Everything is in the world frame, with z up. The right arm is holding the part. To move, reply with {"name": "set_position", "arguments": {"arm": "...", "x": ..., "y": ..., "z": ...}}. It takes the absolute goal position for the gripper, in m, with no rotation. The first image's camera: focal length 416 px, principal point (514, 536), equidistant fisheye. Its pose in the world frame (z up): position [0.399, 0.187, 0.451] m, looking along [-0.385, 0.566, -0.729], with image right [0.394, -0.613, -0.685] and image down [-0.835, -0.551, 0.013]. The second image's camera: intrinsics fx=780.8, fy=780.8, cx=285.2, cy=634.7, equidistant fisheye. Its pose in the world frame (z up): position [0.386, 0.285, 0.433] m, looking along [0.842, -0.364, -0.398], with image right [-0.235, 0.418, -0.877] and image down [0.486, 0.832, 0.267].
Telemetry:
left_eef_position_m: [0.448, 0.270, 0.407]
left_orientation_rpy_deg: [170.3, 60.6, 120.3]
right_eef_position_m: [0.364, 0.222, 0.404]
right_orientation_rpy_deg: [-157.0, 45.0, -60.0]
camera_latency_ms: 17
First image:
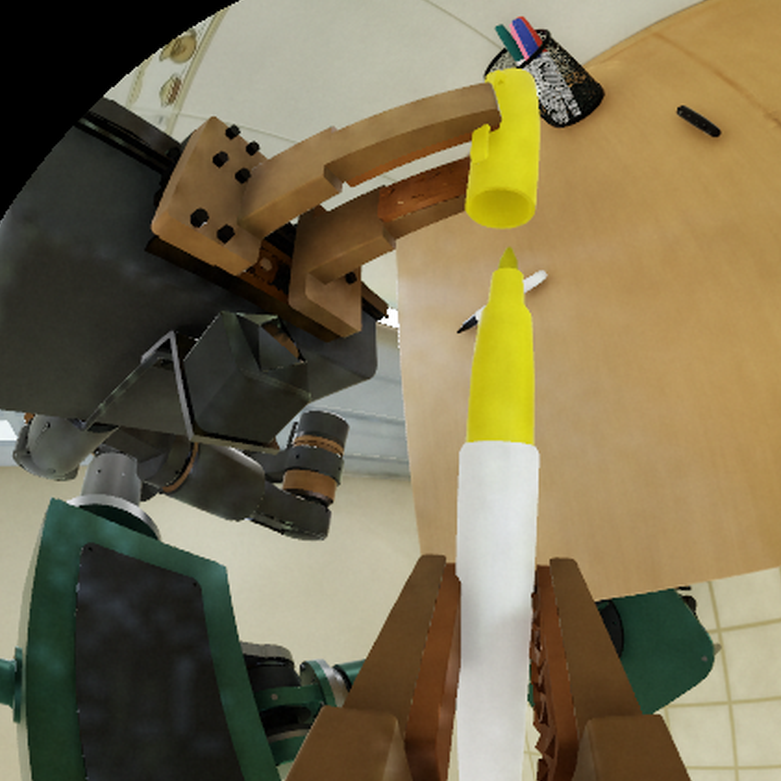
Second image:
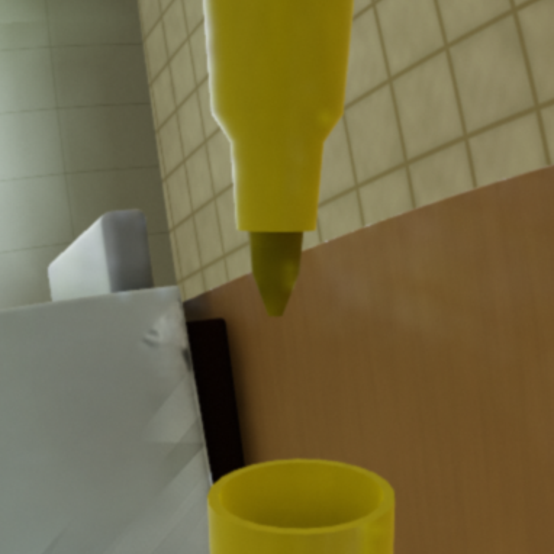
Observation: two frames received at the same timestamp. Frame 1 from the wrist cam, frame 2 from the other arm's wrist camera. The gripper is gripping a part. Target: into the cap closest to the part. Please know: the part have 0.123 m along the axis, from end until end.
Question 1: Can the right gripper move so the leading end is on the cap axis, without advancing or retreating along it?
{"name": "set_position", "arguments": {"arm": "right", "x": 0.362, "y": 0.225, "z": 0.404}}
